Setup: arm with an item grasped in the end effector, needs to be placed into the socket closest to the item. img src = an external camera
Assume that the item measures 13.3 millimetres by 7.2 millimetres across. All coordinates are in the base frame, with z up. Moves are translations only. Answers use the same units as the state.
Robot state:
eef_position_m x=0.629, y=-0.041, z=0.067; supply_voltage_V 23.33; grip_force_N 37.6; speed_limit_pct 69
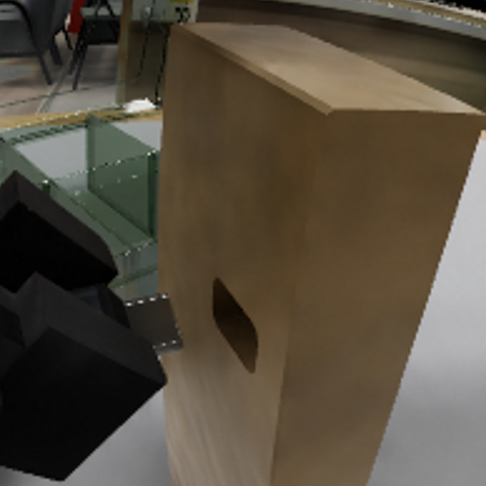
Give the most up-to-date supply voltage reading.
23.33 V

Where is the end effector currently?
x=0.629, y=-0.041, z=0.067

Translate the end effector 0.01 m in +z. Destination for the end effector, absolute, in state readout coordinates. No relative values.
x=0.629, y=-0.041, z=0.077
